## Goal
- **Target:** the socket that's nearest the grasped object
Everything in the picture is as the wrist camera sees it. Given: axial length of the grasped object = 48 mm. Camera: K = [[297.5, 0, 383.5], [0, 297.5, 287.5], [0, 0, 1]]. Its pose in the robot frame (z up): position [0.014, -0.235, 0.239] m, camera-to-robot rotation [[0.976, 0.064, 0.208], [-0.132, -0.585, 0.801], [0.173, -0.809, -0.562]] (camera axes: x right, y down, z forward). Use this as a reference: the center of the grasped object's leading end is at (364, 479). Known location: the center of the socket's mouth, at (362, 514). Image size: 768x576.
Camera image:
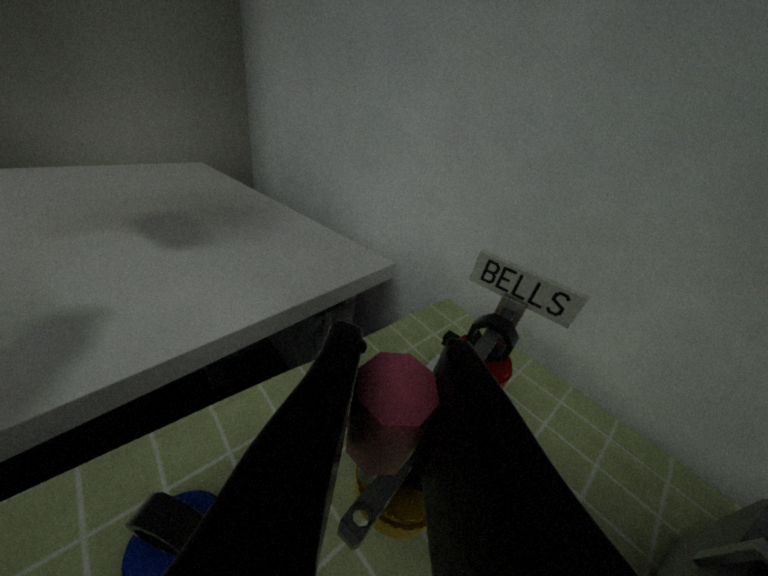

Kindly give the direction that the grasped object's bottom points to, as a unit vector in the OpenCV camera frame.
[-0.17, 0.76, 0.63]
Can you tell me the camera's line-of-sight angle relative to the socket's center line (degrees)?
19°
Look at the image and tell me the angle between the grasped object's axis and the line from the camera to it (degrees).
19°
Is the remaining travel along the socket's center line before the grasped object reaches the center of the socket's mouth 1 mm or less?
No
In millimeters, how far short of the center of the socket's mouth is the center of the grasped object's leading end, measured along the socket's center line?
29 mm
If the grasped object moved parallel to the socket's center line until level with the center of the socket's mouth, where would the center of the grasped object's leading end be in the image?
(353, 517)
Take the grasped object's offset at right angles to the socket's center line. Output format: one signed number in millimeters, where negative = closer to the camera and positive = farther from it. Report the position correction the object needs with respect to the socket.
2
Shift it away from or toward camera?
Away
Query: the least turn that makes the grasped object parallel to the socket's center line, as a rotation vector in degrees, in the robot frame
[-4, 1, 0]
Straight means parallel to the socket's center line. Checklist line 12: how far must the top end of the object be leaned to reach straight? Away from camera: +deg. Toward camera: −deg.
4°
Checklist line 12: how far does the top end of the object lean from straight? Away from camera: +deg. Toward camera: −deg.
-4°
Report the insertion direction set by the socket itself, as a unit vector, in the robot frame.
[0.00, 0.00, -1.00]
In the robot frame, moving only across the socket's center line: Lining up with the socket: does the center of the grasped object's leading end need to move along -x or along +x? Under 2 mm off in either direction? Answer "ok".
+x
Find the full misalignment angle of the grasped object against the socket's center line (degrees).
5°
